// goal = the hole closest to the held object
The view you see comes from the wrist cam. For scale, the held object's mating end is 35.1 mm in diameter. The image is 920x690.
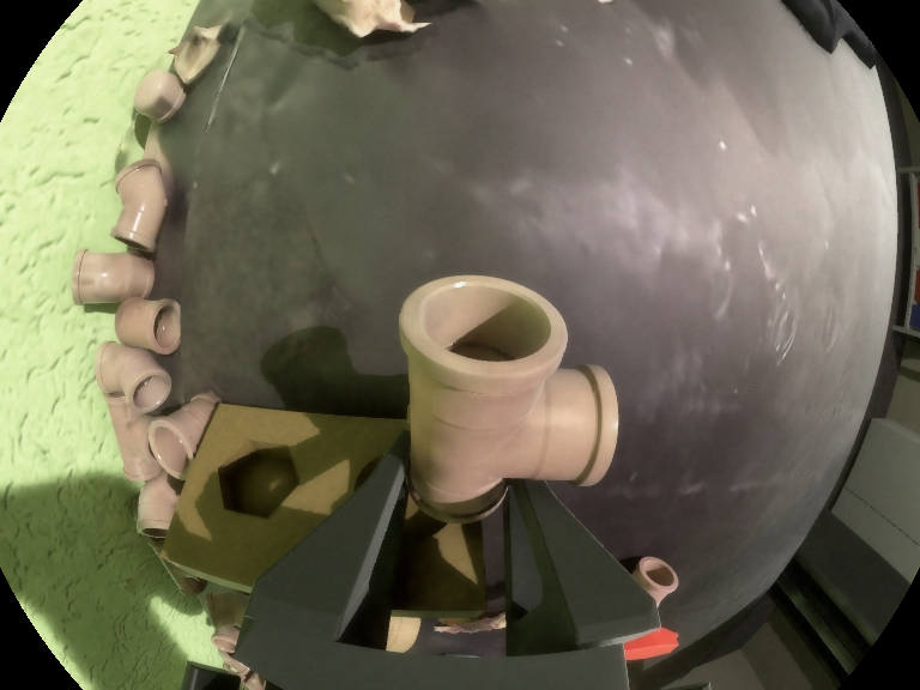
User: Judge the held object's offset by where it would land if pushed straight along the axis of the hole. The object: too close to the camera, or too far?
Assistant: Too close
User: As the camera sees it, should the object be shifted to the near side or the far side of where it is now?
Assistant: the far side
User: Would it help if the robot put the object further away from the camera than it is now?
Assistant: Yes
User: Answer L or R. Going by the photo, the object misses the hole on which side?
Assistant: R
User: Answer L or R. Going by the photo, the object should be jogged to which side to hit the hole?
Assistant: L
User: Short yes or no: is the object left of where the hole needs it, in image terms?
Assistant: No
